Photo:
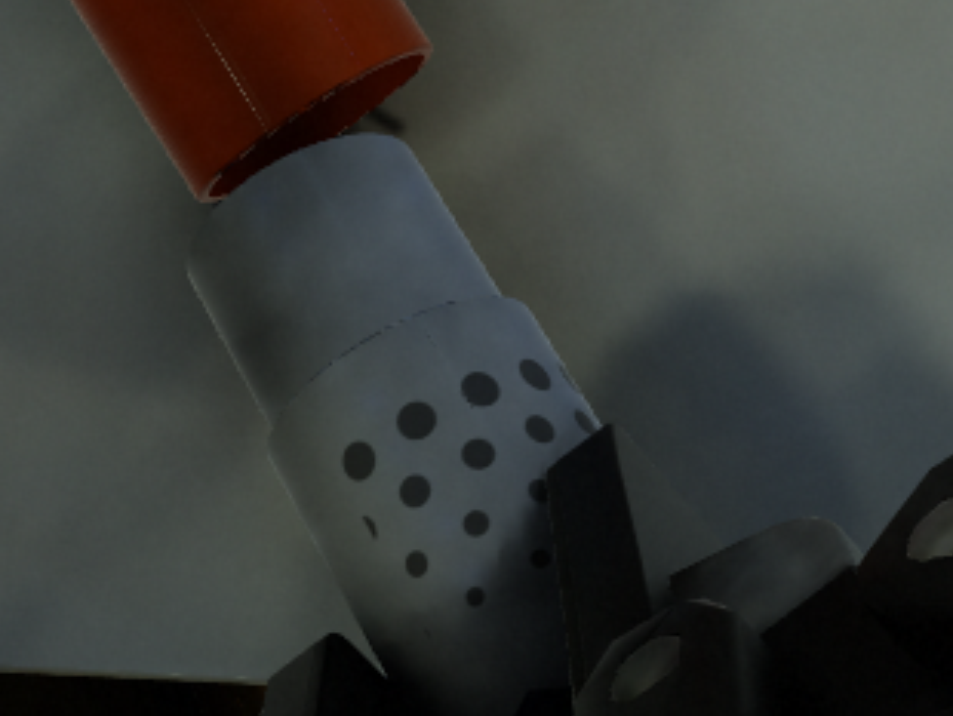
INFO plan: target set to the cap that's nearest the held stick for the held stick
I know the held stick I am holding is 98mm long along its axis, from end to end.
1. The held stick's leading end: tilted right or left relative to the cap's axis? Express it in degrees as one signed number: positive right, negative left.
2
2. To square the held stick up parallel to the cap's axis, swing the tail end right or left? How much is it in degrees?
2° right
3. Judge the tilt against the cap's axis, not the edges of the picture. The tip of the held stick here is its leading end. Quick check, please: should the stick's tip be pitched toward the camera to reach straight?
Yes
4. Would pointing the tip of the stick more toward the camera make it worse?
No
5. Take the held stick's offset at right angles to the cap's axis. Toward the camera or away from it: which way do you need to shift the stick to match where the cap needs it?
Away
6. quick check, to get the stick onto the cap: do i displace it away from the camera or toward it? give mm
away from the camera, 9.5 mm
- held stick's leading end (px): [302, 218]
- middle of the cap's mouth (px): [316, 126]
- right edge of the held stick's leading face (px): [412, 152]
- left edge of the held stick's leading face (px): [193, 284]
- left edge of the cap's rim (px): [208, 197]
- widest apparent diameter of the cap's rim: 256 px
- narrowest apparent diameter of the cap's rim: 36 px
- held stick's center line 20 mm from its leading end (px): [404, 394]
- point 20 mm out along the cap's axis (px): [429, 301]
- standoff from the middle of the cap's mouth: 7.7 mm
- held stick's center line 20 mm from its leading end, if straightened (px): [421, 401]
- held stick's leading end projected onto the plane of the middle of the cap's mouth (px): [257, 148]
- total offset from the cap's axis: 11.2 mm
